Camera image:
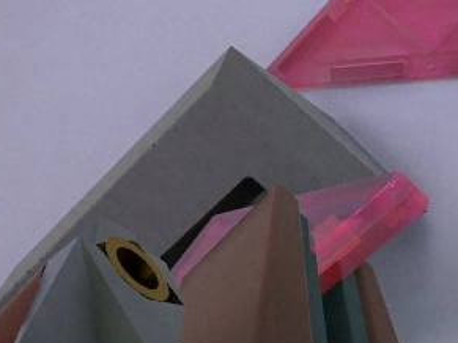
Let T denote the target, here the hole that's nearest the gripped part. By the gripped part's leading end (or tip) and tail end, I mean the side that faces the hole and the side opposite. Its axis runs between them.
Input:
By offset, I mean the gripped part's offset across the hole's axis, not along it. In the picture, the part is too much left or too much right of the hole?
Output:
Too much right
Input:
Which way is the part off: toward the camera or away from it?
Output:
Toward the camera, 17.3 mm.
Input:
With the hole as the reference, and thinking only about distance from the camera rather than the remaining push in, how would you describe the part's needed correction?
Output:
Further from the camera
